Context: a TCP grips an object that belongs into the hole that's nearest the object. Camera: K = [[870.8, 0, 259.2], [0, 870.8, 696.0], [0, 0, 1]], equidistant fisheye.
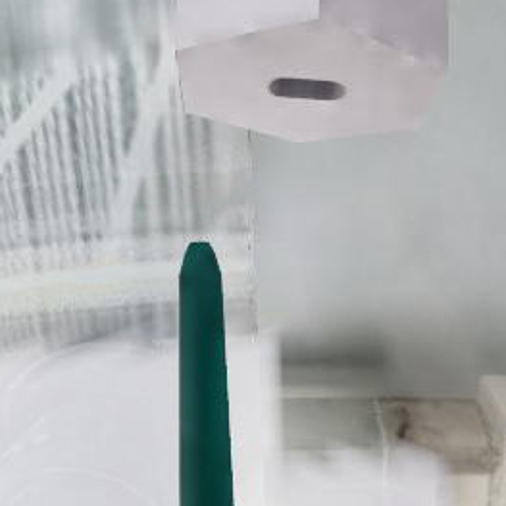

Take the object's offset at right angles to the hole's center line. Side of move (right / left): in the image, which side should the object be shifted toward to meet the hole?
Right
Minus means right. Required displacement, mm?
-8.9 mm
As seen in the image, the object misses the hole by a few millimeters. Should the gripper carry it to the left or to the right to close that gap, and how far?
To the right, 8.9 mm
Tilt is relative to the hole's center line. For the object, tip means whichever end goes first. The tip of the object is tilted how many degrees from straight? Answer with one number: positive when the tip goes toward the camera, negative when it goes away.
+6.5°
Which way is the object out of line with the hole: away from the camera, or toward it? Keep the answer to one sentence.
It is out of line toward the camera.
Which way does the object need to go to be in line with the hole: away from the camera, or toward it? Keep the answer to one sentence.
It needs to go away from the camera.
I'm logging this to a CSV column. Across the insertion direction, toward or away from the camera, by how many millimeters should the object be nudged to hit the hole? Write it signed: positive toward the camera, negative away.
-4.5
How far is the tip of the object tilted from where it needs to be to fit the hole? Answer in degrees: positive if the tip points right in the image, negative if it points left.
-4.5°
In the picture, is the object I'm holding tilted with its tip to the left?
Yes
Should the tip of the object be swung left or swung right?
It should be swung right.
